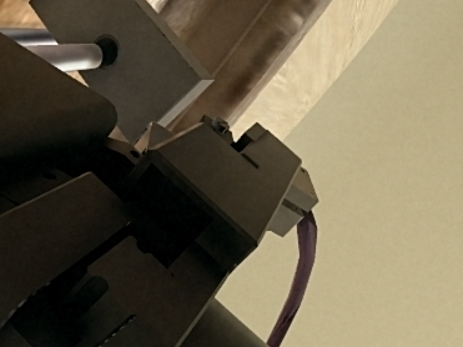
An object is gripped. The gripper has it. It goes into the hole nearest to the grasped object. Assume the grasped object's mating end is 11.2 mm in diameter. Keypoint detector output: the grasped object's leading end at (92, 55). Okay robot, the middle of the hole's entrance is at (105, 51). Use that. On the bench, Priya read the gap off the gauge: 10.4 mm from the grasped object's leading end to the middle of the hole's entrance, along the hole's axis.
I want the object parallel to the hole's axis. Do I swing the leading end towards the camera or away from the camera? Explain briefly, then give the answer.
If it were straight, the object would be seen about 35° from end-on
It's seen about 33° from end-on
Its tail end leans 35 - 33 = 2° towards the camera, so its leading end points away from the camera
Final answer: towards
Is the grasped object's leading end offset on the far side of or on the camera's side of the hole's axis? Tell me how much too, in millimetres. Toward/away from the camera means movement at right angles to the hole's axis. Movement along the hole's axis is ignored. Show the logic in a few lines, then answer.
Leading end at (92, 55), hole at (105, 51)
Gap along the axis ≈ 10.4 mm
Pushed straight in, it lands at (104, 56)
Its miss has a component of 0.4 px away from the camera
Scale that way ≈ 1.77 px/mm
Offset = 0.4 / 1.77 = 0.2 mm
Final answer: far side, 0.2 mm
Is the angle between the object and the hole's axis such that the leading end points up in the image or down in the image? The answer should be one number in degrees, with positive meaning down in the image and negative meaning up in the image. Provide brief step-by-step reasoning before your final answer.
Leading end at (92, 55)
20 mm back along its center line: (66, 57)
If it were straight, that would be at (64, 53)
The difference has a component of 4.0 px down in the image
At about 2.4 px/mm, that's 4.0 / 2.4 = 1.7 mm
Its tail end leans asin(1.7 / 20) = 5° that way, so its leading end points up in the image
Final answer: -5
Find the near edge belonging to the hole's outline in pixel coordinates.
(117, 53)
